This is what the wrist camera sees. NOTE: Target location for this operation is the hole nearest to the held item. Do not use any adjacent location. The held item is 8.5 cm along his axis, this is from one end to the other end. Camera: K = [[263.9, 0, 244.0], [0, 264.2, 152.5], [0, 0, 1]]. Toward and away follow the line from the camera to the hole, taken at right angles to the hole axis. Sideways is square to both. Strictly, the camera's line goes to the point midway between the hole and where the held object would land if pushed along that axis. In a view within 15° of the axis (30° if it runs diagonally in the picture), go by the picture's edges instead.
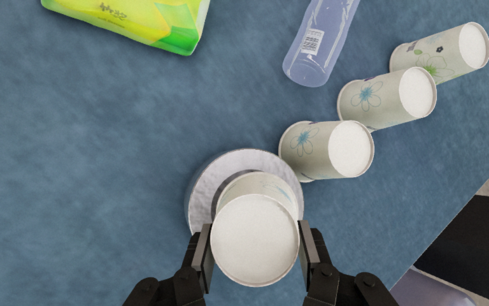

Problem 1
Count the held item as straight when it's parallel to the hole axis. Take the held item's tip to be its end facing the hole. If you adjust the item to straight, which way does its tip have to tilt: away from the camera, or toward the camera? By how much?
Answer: Toward the camera, 19 degrees
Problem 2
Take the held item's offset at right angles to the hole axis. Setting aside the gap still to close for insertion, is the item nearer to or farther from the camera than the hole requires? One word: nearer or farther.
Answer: farther
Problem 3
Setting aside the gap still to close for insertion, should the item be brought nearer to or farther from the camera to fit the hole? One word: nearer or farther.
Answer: nearer
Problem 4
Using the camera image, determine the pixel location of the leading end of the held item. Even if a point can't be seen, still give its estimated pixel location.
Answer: [258, 213]
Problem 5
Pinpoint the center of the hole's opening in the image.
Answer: [250, 209]
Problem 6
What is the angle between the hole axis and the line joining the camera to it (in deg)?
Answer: 21
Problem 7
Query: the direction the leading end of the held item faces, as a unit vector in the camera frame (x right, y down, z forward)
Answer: [0.06, 0.05, 1.00]
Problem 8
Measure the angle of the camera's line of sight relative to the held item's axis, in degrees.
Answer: 10
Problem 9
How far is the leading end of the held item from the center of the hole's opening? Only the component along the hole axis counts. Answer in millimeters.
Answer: Hard to tell from this far: probably 0 to 27 mm. A closer look would settle it.
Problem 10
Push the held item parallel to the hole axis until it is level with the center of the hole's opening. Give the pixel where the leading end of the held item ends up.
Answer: [251, 210]
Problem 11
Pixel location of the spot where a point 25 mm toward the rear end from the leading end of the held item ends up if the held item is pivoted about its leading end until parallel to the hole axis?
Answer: [268, 219]
